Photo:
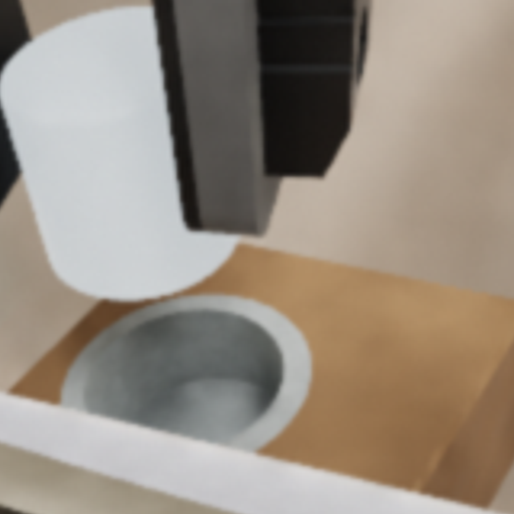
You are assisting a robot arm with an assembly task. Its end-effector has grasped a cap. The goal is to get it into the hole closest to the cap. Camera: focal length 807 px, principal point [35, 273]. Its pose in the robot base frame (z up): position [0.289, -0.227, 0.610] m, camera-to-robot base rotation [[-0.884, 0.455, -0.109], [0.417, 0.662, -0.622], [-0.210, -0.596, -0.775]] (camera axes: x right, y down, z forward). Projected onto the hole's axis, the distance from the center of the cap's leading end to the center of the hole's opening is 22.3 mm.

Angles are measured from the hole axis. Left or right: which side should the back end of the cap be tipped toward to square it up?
Left

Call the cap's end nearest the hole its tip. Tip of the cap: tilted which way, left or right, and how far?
5.0° to the left

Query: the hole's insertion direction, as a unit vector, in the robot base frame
[0.00, 0.32, -0.95]

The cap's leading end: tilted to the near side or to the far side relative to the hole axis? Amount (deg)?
far side, 6.6°

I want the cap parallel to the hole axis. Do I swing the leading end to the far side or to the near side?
near side

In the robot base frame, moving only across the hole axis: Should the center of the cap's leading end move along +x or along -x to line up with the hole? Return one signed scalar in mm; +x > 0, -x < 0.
1.6

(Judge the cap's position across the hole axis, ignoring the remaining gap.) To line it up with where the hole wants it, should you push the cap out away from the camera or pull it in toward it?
Pull in

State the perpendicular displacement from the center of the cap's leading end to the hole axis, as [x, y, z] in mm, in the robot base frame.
[1.6, 1.4, 0.5]

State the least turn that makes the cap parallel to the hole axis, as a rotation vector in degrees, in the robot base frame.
[8, 3, 1]
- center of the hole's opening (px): [179, 376]
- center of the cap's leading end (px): [141, 233]
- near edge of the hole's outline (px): [203, 449]
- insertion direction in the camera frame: [0.33, 0.78, 0.54]
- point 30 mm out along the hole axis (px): [118, 191]
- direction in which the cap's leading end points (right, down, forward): [0.24, 0.73, 0.64]
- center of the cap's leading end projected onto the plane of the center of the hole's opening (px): [184, 364]
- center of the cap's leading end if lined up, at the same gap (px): [135, 244]
